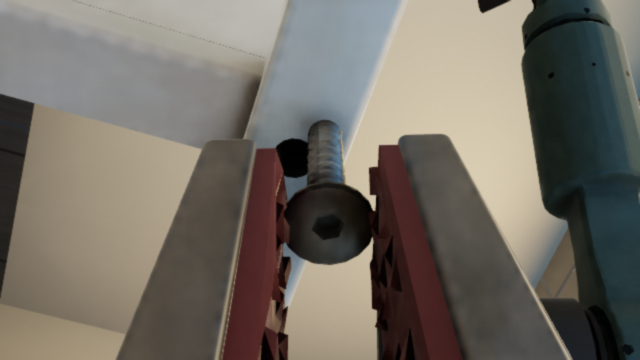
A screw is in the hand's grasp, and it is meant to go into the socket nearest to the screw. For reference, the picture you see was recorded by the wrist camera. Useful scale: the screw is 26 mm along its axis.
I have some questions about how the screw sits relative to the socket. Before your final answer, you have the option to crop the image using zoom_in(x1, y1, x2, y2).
zoom_in(150, 40, 400, 290)
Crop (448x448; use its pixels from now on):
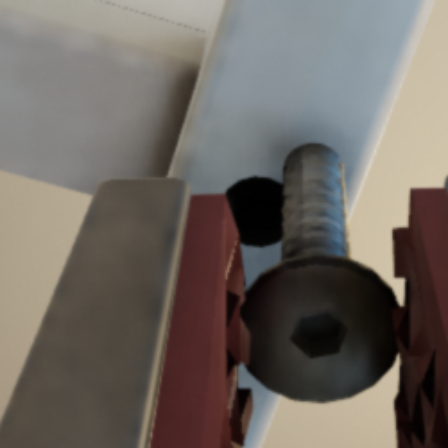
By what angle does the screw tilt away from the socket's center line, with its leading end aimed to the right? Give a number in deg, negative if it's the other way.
0
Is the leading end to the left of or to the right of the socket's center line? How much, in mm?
right, 4.4 mm
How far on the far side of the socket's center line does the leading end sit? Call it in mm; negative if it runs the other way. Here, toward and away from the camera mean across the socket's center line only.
-4.7
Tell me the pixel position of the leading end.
[313, 167]
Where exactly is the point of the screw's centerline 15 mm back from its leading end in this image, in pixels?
[316, 253]
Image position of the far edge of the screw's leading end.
[312, 195]
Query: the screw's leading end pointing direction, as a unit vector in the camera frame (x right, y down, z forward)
[-0.01, -0.45, 0.89]
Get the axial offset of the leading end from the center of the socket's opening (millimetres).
1.7 mm
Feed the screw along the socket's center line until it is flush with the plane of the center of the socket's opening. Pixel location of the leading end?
[312, 159]
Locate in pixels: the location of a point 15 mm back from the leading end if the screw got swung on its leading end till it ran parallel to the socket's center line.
[317, 255]
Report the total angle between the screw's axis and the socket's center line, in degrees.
1°
